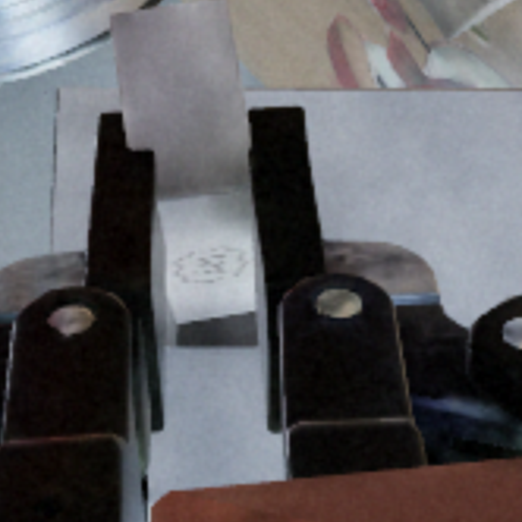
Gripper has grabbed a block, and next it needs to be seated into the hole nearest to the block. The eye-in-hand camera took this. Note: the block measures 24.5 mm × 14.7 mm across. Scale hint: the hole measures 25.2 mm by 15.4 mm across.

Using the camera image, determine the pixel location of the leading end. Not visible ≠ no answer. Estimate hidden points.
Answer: [208, 243]

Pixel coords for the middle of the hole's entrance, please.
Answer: [213, 271]

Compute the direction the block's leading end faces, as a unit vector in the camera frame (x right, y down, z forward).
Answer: [0.00, 0.31, 0.95]

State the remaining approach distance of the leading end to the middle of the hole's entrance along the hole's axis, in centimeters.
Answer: Can't tell exactly when looking along the axis: probably 0.20 to 3.10 cm. A look from the side would help.

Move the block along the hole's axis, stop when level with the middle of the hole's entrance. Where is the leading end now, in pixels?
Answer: [210, 253]

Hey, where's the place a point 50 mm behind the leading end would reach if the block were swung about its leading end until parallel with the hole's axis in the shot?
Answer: [195, 157]

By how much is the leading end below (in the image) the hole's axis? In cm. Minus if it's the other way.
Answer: -0.31

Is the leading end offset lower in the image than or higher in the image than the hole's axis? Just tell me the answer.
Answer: Higher

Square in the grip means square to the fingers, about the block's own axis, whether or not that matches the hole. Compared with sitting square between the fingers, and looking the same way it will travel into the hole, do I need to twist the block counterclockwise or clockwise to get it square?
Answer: clockwise

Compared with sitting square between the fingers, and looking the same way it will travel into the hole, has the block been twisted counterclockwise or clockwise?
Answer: counterclockwise

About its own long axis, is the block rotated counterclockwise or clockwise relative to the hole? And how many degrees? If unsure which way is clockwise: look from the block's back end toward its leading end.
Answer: Counterclockwise, 10 degrees

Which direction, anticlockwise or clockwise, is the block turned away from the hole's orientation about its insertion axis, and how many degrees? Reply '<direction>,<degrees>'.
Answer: anticlockwise,10
